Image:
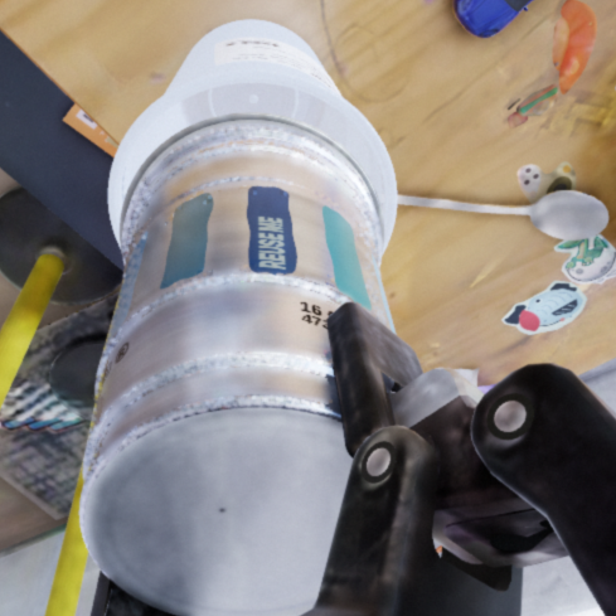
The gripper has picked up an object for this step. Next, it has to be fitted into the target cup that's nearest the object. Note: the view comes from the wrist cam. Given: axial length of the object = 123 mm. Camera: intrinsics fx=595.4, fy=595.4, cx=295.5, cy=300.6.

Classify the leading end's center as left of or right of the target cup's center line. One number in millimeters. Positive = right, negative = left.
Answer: -0.5

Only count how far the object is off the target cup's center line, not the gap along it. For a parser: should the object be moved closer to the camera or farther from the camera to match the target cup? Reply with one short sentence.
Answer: It should be moved farther from the camera.

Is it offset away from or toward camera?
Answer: Toward

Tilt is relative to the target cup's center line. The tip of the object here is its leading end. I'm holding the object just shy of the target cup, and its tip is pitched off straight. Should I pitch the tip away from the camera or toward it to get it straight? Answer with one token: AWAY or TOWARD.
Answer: TOWARD

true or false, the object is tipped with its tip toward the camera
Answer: false
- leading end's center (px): [254, 244]
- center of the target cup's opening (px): [255, 217]
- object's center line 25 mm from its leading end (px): [253, 278]
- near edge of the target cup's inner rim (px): [253, 78]
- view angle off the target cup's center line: 30°
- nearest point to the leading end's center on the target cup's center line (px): [255, 254]
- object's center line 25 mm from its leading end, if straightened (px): [254, 285]
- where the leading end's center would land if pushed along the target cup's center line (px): [253, 207]
